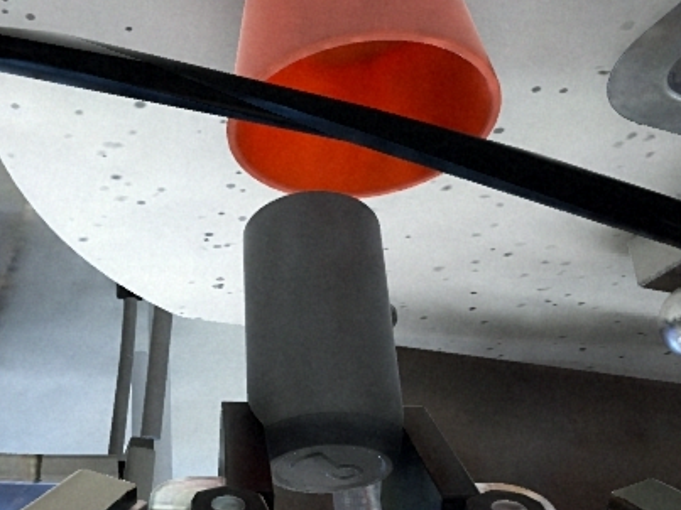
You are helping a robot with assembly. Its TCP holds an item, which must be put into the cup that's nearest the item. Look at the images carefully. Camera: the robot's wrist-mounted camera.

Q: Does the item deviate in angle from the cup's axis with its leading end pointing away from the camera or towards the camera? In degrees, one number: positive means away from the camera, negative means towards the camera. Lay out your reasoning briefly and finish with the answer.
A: If it were straight, the item would be seen about 60° from end-on
It's seen about 52° from end-on
Its back end leans 60 - 52 = 8° towards the camera, so its leading end points away from the camera
=> 8
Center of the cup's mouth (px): x=361, y=128
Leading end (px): x=310, y=228
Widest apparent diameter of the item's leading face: 134 px
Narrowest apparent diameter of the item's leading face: 81 px
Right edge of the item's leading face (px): x=377, y=220
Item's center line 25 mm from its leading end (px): x=318, y=332
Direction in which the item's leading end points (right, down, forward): [0.00, -0.86, 0.51]
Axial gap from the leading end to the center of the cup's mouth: 22.4 mm
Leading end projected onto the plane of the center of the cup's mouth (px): x=302, y=137
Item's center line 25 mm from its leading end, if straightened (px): x=320, y=340
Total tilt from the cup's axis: 8°
